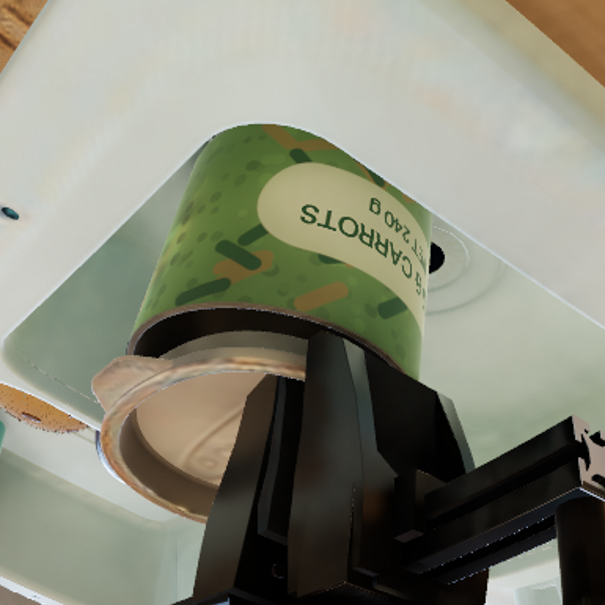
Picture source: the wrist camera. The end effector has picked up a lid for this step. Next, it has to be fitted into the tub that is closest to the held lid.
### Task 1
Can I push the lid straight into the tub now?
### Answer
No. Swing the lid's tail end 5° left and 7° farther from the camera, pivoting on its leading end. Then slide it straight in.

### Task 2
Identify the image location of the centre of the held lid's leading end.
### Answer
(259, 421)

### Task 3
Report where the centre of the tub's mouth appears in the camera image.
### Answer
(268, 393)

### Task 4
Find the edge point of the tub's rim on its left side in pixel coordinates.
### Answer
(132, 359)

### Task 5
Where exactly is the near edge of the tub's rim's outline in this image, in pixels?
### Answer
(286, 314)

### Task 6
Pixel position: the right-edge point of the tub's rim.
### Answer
(405, 421)

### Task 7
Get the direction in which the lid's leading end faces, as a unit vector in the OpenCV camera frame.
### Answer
[0.07, -0.52, 0.85]

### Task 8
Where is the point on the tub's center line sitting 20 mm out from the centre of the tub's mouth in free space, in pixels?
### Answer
(249, 476)

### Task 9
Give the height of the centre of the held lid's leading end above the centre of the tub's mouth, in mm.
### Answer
7.1

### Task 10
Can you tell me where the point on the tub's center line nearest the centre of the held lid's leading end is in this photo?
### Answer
(261, 421)

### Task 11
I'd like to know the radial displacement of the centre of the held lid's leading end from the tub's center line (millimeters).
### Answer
0.5
